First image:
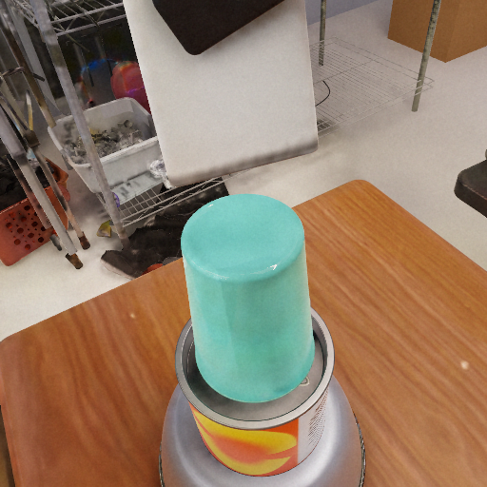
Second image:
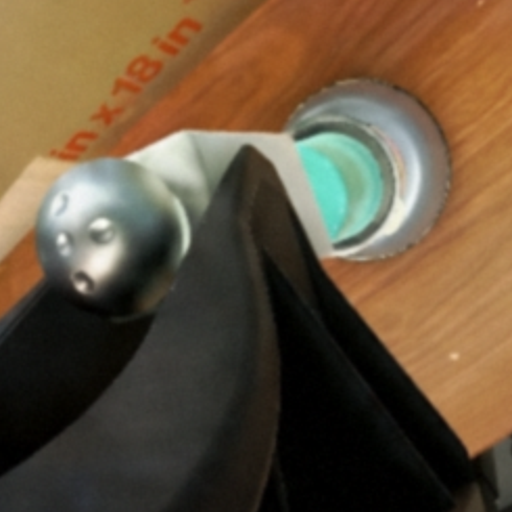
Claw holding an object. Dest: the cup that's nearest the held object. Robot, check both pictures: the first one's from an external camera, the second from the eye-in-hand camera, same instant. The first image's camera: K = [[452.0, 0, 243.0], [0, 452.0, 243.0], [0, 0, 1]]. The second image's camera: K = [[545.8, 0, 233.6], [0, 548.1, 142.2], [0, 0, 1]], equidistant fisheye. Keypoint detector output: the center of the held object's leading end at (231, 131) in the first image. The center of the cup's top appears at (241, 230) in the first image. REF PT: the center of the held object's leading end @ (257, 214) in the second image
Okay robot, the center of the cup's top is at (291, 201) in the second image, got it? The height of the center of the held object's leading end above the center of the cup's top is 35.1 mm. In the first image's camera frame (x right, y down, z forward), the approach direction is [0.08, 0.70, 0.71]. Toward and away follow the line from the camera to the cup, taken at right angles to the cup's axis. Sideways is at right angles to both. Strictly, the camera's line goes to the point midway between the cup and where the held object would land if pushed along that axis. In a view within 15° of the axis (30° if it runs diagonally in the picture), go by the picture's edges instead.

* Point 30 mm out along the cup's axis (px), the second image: (263, 211)
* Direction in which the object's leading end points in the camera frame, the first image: [0.14, 0.68, 0.72]
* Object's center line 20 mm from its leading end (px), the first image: (217, 53)
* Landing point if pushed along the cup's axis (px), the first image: (242, 231)
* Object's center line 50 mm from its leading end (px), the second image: (167, 229)
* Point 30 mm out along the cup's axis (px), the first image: (232, 148)
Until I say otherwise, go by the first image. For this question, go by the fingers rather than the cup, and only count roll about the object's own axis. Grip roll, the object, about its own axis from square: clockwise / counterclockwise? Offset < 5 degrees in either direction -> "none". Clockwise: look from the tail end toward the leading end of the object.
none
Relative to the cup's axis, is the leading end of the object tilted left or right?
Right
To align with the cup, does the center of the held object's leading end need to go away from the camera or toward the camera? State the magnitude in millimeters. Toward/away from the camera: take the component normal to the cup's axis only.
Away, 0.1 mm
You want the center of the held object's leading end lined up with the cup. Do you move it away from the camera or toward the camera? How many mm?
Away, 0.1 mm
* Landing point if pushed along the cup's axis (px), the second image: (290, 202)
